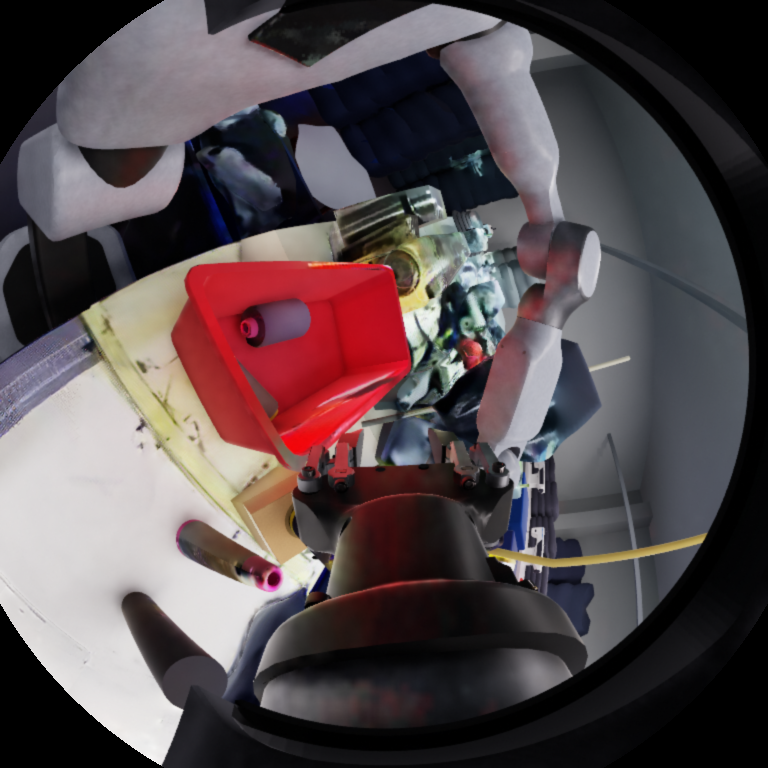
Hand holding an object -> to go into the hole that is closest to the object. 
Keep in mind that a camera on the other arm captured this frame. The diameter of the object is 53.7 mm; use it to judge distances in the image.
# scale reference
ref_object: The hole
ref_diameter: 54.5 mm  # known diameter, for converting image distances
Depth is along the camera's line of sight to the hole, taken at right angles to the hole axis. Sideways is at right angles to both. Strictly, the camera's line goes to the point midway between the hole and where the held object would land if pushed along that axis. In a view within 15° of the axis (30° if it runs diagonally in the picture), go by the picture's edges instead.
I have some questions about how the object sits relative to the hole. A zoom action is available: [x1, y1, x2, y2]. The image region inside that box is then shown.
[250, 470, 350, 570]
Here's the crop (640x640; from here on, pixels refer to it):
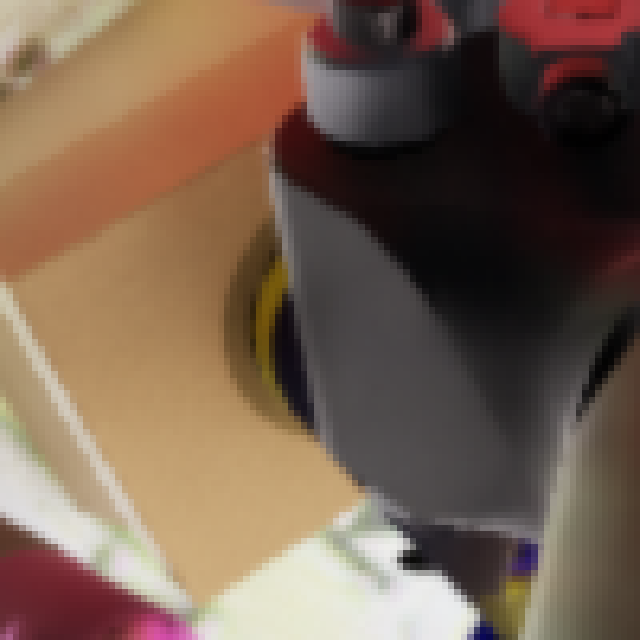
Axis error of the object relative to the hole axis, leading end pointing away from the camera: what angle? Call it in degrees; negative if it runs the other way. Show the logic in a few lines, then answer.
If it were straight, the object would be seen about 40° from end-on
It's seen about 30° from end-on
Its tail end leans 40 - 30 = 10° towards the camera, so its leading end points away from the camera
Answer: 10
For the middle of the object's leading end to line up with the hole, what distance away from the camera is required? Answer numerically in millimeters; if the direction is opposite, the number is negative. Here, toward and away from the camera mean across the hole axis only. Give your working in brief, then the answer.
Leading end at (378, 320), hole at (364, 304)
Gap along the axis ≈ 7.0 mm
Pushed straight in, it lands at (362, 306)
Its miss has a component of 0.8 px towards the camera
Scale that way ≈ 3.73 px/mm
Offset = 0.8 / 3.73 = 0.2 mm
Answer: 0.2
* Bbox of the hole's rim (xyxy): [248, 186, 474, 417]
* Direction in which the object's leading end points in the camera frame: [-0.56, 0.02, 0.82]
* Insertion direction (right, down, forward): [-0.68, -0.07, 0.73]
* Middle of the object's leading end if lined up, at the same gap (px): (381, 317)
